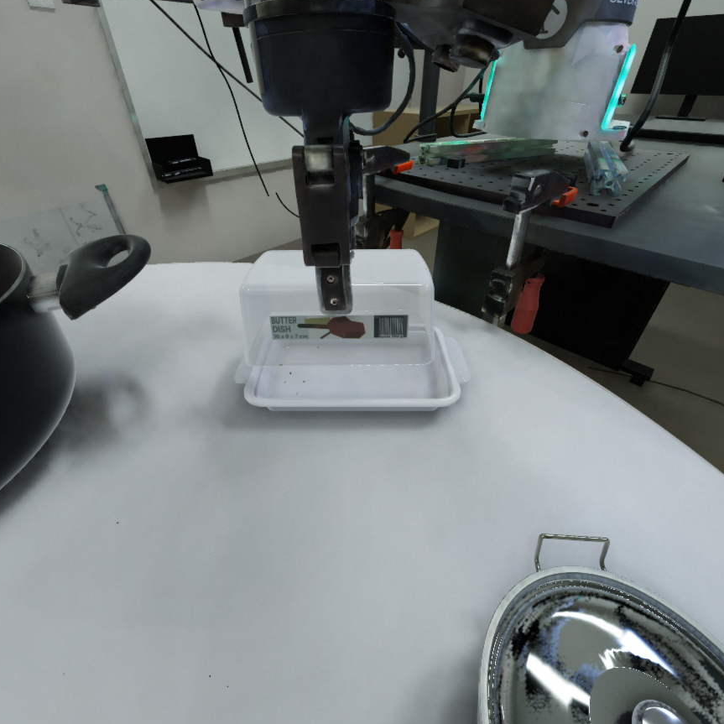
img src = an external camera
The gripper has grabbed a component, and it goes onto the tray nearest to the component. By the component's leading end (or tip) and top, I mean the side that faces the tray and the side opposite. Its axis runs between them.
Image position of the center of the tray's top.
[353, 357]

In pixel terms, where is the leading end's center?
[341, 335]

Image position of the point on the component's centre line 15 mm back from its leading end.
[341, 319]

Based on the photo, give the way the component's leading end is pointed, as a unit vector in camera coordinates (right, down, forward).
[0.01, 0.86, 0.51]

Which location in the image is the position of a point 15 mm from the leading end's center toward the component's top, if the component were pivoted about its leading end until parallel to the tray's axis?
[341, 320]

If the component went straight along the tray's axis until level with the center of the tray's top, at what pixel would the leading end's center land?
[342, 342]

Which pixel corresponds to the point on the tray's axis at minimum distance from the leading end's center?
[353, 350]

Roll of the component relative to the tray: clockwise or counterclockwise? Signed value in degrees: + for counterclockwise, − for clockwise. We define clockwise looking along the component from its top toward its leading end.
0

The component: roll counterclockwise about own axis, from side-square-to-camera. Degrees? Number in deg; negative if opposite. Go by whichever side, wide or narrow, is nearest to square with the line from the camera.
-4

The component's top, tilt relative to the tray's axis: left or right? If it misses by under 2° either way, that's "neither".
neither

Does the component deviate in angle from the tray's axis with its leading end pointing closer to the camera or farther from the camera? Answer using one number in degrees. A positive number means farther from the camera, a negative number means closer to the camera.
-4

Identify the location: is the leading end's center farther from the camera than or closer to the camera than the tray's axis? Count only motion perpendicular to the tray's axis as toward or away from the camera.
farther
